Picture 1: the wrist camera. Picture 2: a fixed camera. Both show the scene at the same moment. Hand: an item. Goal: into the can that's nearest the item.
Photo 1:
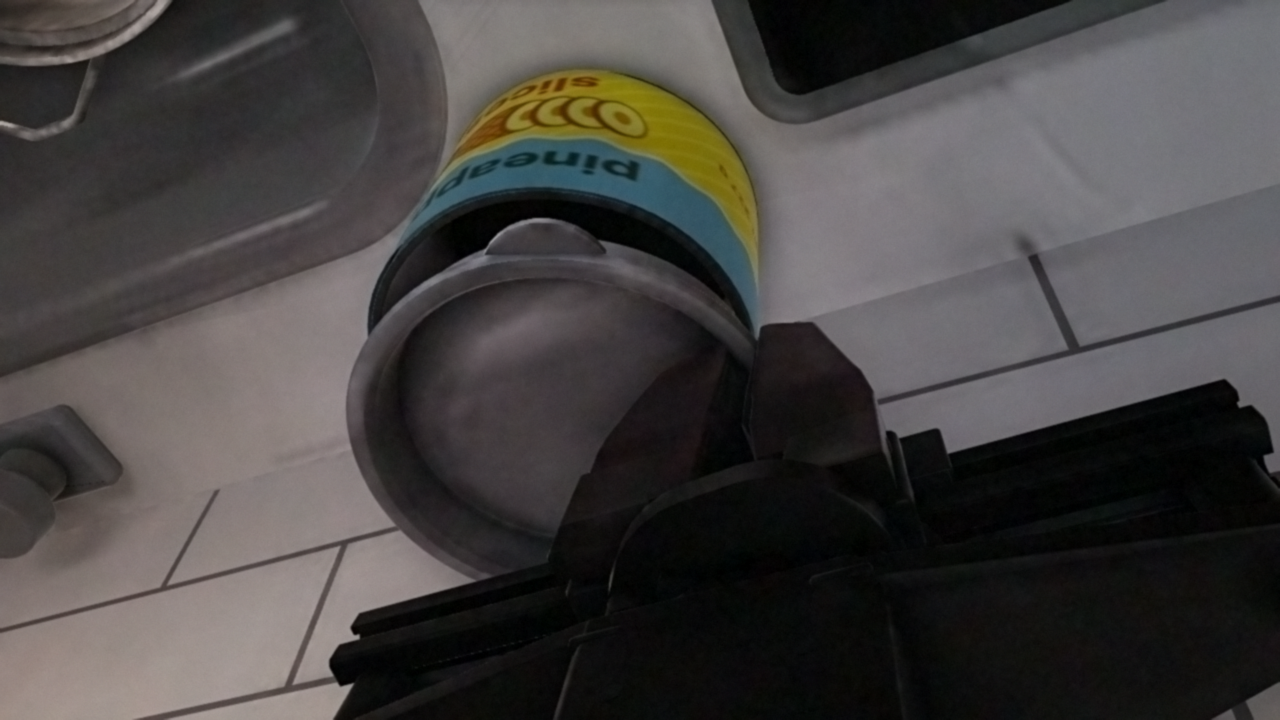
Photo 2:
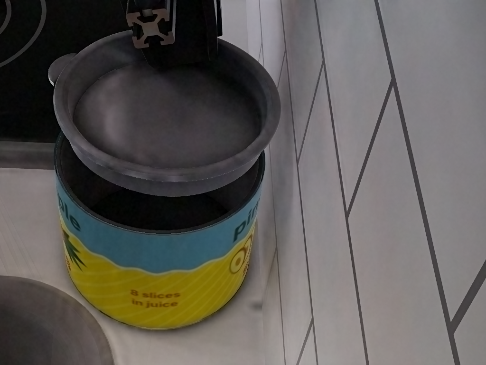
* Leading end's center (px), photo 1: [575, 403]
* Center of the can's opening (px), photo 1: [560, 366]
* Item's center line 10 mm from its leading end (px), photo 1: [568, 444]
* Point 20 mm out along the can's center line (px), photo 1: [540, 445]
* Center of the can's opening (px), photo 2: [160, 153]
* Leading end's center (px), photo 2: [167, 125]
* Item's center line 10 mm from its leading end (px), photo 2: [168, 100]
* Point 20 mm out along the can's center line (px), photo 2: [162, 106]
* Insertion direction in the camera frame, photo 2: [-0.09, 0.66, 0.75]
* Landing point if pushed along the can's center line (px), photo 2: [166, 146]
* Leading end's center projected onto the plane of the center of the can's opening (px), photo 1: [583, 369]
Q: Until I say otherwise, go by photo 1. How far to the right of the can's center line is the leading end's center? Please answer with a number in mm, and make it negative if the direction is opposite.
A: 3.7
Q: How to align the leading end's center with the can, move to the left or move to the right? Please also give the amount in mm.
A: Left, 3.7 mm
